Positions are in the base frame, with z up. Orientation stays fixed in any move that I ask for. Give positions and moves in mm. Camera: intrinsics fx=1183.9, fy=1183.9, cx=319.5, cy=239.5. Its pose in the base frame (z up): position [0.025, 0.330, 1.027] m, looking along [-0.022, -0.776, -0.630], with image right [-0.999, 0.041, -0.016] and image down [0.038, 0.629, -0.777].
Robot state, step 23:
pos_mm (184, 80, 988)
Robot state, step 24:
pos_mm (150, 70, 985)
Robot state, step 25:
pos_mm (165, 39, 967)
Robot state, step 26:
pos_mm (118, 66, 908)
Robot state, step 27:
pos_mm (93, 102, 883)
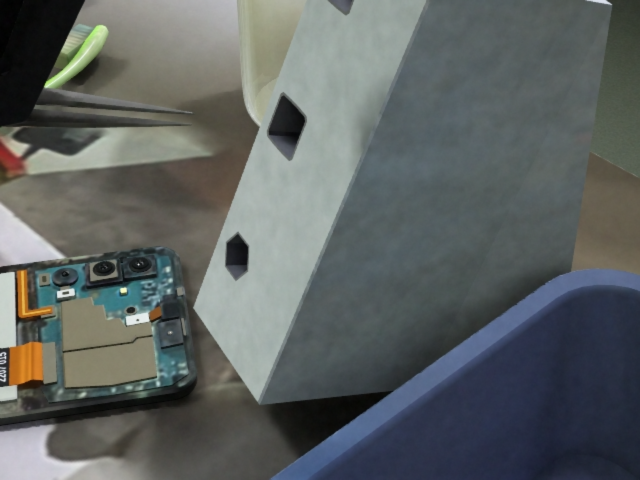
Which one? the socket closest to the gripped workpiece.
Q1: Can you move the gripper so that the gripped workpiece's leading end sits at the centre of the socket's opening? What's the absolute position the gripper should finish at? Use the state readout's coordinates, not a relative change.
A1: (70, 87, 870)
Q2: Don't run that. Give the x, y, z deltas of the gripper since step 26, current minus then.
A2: (-25, 36, -25)
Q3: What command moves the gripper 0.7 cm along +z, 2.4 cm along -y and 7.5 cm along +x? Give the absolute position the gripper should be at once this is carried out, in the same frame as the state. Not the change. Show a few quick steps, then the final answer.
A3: Now at (93, 102, 883)
Move by (75, -24, 7)
x: 93 + 75 = 168
y: 102 - 24 = 78
z: 883 + 7 = 890
Answer: (168, 78, 890)
